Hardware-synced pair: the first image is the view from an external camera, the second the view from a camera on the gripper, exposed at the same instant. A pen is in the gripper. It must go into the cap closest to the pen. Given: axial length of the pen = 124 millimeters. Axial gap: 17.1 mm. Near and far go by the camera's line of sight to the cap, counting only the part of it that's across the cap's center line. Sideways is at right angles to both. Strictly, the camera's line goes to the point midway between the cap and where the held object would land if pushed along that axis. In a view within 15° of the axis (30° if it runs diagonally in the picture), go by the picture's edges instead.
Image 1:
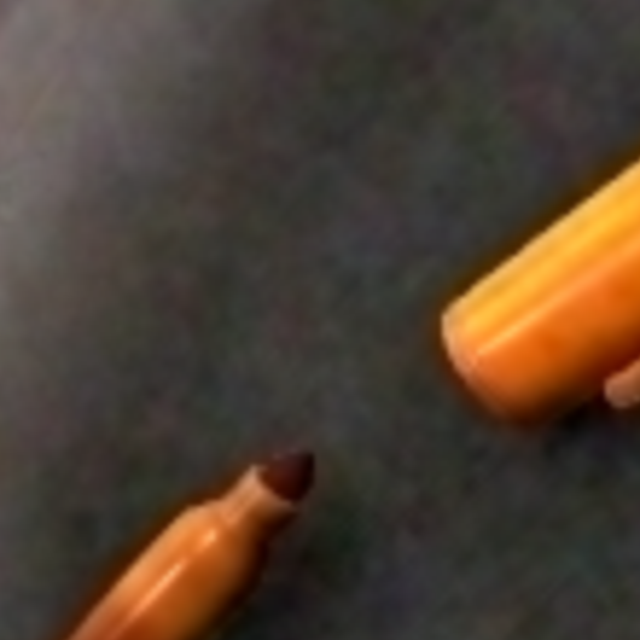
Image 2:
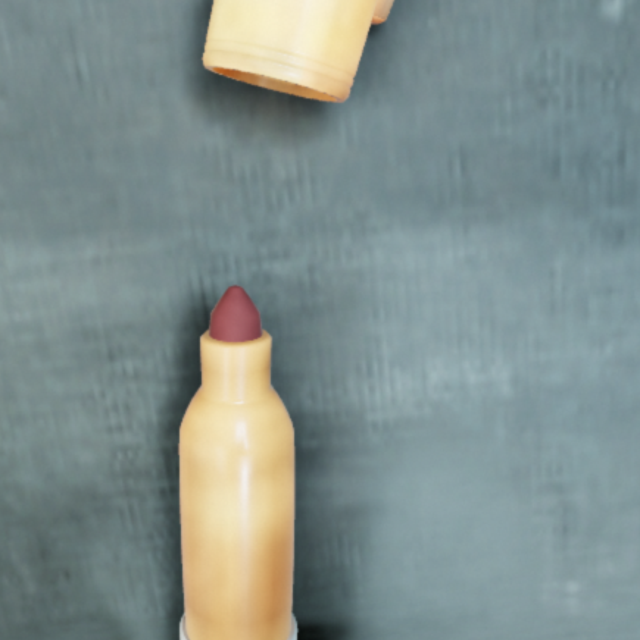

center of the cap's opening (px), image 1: (493, 368)
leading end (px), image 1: (310, 452)
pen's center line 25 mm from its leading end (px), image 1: (155, 622)
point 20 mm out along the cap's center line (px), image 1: (325, 484)
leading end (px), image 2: (235, 285)
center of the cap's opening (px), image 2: (274, 84)
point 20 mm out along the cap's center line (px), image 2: (220, 302)
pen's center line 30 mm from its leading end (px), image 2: (237, 569)
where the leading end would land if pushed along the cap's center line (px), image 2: (286, 82)
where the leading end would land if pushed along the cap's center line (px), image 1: (456, 347)
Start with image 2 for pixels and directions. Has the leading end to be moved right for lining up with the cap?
no
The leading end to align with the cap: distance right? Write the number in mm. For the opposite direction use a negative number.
-1
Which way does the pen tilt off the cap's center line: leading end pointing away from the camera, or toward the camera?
toward
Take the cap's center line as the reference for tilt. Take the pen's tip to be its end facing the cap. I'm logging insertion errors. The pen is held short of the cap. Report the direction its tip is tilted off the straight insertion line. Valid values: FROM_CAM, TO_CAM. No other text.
TO_CAM
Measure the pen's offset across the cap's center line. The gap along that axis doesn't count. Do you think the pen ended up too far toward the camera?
Yes
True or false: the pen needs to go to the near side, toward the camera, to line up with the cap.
False
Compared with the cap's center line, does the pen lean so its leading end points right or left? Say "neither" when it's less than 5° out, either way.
left
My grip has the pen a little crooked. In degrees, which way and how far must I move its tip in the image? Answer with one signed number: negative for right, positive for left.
-14.2°
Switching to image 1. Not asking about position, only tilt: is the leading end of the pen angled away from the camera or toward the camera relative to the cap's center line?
away
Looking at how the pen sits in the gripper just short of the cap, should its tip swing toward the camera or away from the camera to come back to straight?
Its tip should swing 9.4° toward the camera.
